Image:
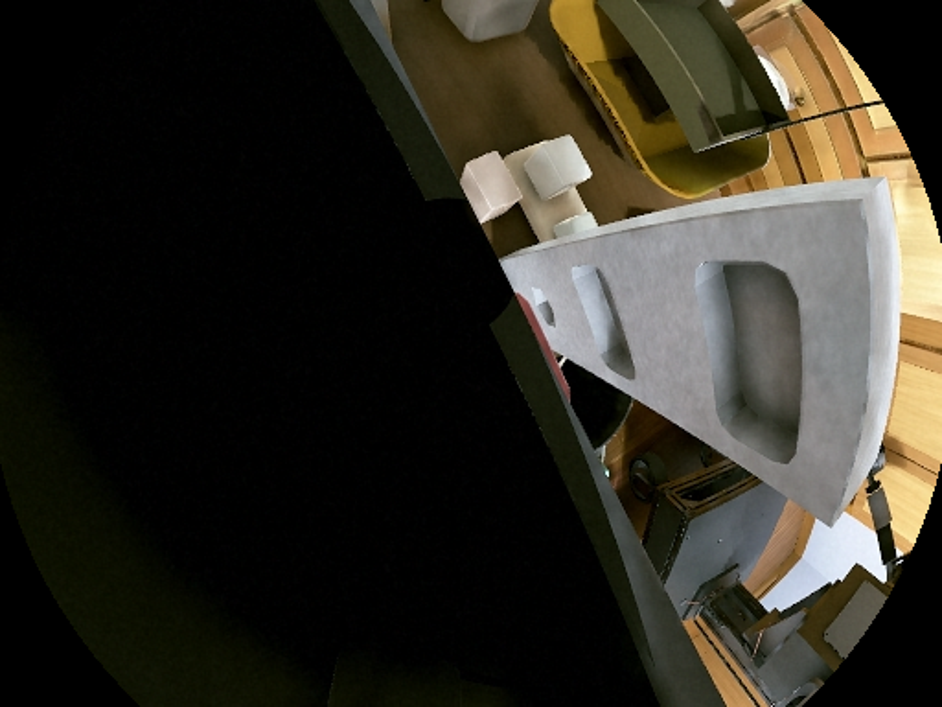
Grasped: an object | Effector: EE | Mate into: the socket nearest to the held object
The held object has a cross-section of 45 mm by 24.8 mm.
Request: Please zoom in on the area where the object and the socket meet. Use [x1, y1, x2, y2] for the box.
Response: [430, 120, 740, 430]
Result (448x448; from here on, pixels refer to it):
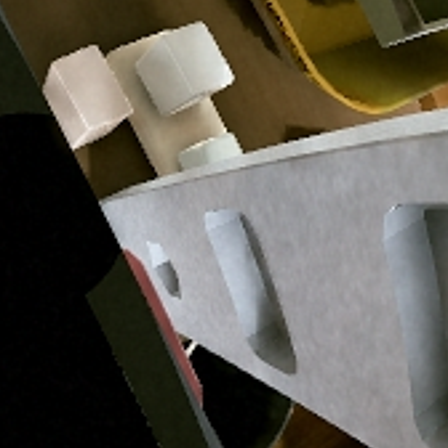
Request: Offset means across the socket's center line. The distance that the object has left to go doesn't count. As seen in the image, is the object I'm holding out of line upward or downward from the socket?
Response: upward
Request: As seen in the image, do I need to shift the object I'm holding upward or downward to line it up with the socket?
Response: downward
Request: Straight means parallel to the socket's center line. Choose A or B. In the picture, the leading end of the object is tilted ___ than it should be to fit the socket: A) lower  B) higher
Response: B
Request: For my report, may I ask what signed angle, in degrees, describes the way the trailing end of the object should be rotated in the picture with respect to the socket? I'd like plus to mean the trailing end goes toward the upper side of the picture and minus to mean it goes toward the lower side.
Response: +2°
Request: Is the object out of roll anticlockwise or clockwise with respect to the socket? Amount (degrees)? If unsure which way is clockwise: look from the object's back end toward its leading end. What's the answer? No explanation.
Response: 5 degrees anticlockwise
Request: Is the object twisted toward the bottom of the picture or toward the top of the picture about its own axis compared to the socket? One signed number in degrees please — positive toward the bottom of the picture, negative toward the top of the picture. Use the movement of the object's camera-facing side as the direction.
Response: -5
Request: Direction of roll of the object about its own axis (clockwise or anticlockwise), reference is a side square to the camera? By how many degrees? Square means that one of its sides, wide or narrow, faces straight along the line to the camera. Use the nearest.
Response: 14 degrees clockwise
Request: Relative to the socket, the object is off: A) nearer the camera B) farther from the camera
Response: A
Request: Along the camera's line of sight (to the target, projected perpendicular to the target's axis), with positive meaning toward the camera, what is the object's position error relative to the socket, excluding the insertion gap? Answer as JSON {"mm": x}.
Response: {"mm": 10.6}
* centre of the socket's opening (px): [251, 292]
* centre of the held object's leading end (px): [165, 323]
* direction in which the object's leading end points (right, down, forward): [0.88, -0.47, 0.01]
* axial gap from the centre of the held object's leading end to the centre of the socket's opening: 28.6 mm
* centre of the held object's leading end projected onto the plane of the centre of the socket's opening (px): [260, 274]
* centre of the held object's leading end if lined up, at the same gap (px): [162, 338]
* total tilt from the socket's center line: 2 degrees
